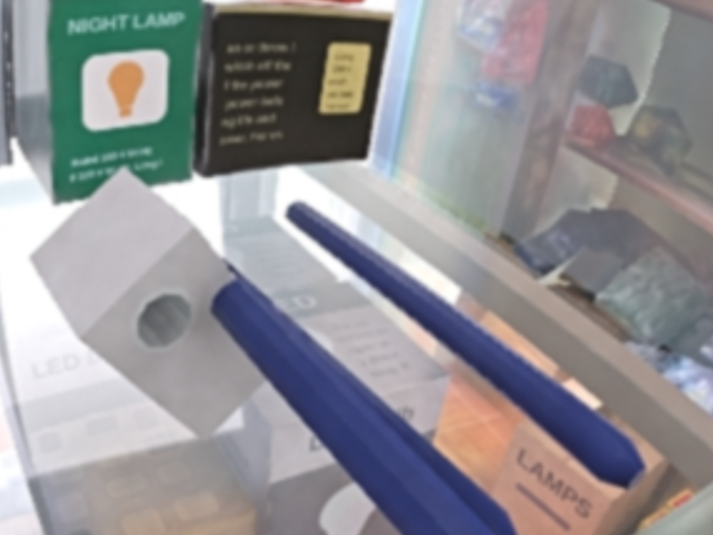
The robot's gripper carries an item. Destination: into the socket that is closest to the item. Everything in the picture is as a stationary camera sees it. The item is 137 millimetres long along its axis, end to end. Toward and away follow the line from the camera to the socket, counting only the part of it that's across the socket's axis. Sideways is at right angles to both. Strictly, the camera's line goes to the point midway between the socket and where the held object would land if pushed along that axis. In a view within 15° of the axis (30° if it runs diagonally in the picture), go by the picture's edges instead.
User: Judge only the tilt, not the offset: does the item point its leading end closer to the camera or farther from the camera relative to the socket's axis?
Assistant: closer

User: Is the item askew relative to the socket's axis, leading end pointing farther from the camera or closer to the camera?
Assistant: closer

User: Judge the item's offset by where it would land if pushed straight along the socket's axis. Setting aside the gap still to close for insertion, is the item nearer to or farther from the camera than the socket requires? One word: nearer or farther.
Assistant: farther

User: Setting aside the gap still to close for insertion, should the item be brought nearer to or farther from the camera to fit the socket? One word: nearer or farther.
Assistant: nearer

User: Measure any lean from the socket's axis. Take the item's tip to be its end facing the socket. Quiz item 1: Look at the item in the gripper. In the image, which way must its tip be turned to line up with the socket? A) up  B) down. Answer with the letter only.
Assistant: B

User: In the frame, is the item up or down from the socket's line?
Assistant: It's up from the line in the frame.

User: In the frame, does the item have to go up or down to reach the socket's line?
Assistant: It has to go down in the frame.
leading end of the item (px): x=231, y=299
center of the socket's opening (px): x=164, y=321
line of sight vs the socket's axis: 38°
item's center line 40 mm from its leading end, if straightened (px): x=395, y=447
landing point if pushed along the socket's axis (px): x=225, y=294
